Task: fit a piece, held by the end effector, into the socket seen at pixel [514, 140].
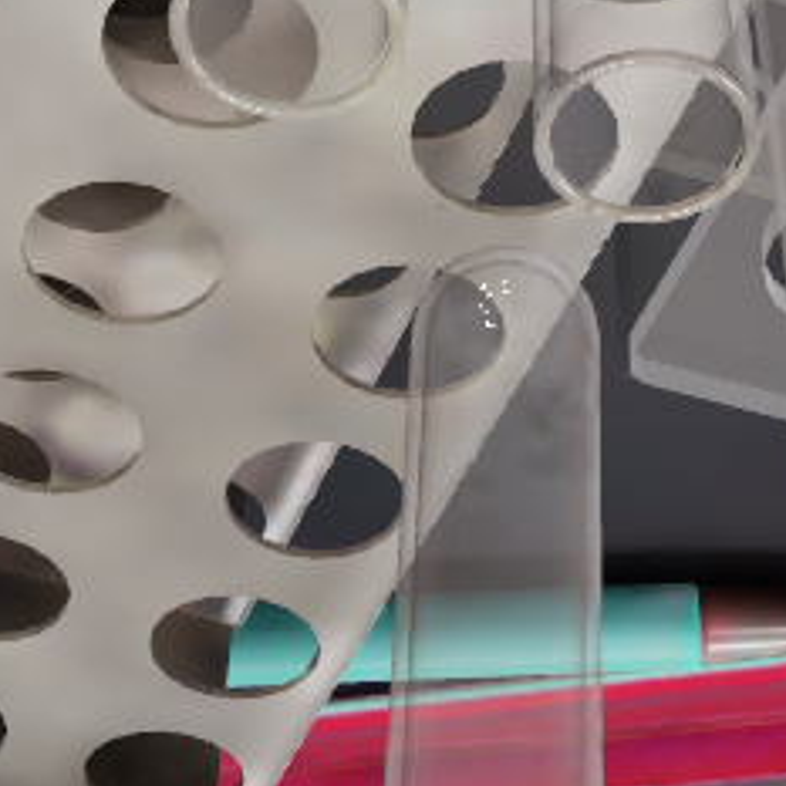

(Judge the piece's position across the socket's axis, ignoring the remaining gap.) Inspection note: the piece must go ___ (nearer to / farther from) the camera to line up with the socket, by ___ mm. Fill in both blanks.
Nearer to, 9 mm
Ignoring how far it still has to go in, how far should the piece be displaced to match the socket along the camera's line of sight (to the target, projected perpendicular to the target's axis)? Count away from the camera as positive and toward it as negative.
-9 mm
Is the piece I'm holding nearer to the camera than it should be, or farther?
It's farther than it should be.
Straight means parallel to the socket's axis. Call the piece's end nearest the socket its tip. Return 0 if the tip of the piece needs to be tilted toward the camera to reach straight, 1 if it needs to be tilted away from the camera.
1
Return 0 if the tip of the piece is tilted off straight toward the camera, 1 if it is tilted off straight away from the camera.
0
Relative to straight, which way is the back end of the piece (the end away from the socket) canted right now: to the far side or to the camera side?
Far side
